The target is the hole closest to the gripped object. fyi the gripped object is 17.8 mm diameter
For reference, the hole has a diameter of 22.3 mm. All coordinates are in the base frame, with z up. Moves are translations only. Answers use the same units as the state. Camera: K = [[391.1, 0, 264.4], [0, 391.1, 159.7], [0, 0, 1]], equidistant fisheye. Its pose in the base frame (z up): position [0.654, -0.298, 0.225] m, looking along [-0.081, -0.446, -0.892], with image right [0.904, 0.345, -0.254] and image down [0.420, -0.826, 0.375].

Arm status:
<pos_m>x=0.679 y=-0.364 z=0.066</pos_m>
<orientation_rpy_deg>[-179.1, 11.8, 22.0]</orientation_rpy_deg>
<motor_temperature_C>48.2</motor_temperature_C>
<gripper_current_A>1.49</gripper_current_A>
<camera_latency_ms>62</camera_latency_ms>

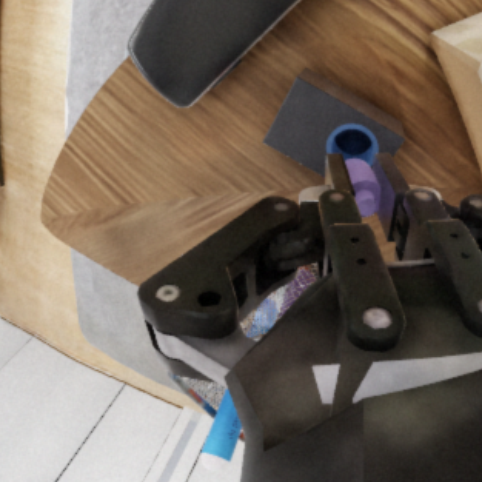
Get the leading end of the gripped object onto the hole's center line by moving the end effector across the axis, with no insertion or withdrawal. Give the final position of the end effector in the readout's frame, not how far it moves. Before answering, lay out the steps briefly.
Now at x=0.679 y=-0.364 z=0.066
Move by x=-0.003 y=0.001 z=0.000
x: 0.679 - 0.003 = 0.676
y: -0.364 + 0.001 = -0.363
z: 0.066 + 0.000 = 0.066
=> x=0.676 y=-0.363 z=0.066
